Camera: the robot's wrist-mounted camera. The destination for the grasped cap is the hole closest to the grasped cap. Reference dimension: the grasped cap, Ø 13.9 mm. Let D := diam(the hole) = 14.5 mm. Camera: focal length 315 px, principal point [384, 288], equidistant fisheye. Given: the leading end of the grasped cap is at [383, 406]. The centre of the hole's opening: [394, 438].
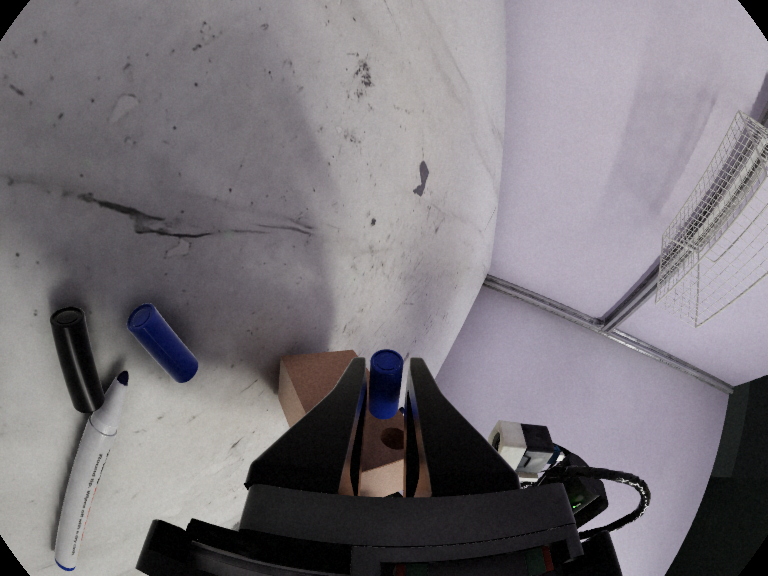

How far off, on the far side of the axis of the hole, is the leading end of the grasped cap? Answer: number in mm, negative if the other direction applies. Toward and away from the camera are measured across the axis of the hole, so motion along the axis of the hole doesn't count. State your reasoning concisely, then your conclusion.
Leading end at [383, 406], hole at [394, 438]
Gap along the axis ≈ 15.4 mm
Pushed straight in, it lands at [376, 428]
Its miss has a component of 3.2 px away from the camera
Scale that way ≈ 1.43 px/mm
Offset = 3.2 / 1.43 = 2.2 mm
Final answer: +2.2
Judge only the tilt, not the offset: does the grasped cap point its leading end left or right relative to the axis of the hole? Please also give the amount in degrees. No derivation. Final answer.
Right, 6°
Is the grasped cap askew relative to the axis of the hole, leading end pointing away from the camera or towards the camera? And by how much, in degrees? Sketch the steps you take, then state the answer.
If it were straight, the grasped cap would be seen about 48° from end-on
It's seen about 31° from end-on
Its back end leans 48 - 31 = 17° towards the camera, so its leading end points away from the camera
Final answer: Away, 17°
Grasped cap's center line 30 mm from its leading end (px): [386, 367]
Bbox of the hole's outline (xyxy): [380, 427, 409, 449]
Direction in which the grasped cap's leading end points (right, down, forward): [-0.04, 0.80, 0.60]
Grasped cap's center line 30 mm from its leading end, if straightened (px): [400, 355]
